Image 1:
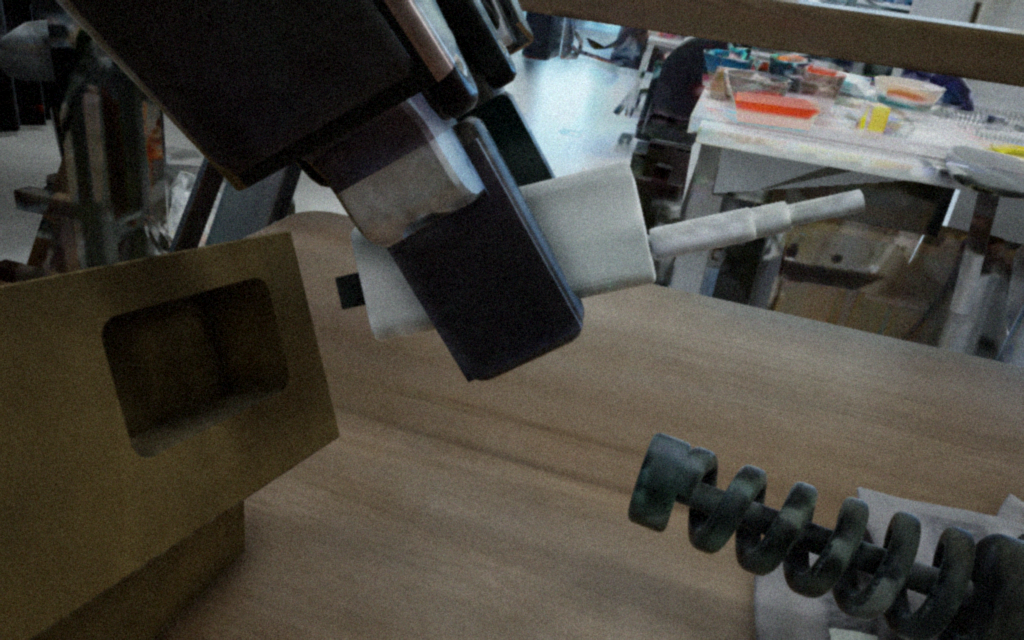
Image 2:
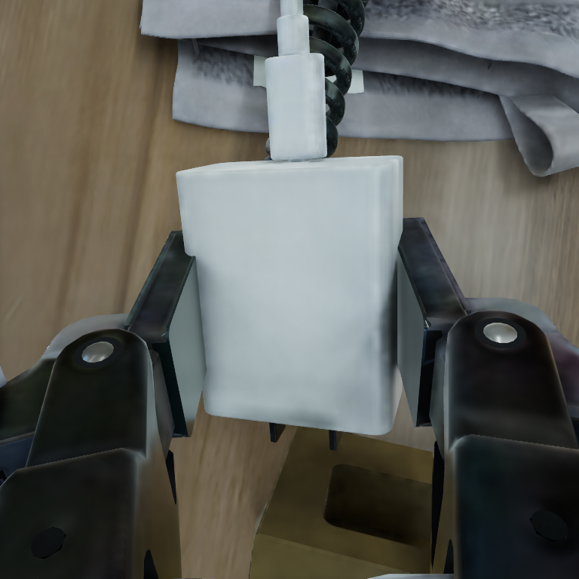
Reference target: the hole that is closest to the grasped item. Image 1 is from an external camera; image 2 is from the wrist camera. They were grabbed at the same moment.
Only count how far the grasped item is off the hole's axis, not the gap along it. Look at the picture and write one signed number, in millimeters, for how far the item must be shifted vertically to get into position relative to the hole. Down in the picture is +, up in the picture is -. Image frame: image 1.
+7.7 mm

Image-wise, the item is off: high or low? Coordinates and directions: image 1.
High

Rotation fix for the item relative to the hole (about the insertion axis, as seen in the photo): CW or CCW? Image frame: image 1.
CCW

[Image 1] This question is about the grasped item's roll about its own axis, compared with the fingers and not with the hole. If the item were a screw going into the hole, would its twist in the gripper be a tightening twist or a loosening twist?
It would be a tightening twist of 17.0 degrees.

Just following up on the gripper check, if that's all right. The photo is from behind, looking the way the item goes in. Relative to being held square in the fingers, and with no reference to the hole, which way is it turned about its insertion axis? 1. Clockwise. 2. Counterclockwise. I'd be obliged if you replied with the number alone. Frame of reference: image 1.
1

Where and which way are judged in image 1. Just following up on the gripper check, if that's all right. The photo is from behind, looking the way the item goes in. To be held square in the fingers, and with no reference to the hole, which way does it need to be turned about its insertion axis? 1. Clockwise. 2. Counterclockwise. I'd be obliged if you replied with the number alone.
2

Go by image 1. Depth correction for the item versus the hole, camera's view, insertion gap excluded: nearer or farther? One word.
nearer

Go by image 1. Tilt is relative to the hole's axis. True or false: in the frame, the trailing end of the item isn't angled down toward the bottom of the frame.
True

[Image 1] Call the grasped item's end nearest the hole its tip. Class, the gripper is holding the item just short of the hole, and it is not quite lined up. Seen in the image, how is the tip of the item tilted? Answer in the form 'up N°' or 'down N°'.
down 3.8°

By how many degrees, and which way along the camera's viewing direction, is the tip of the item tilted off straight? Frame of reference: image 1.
10.4° toward the camera

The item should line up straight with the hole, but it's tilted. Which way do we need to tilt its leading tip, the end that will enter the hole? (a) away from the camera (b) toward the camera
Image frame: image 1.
a

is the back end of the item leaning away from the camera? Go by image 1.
yes
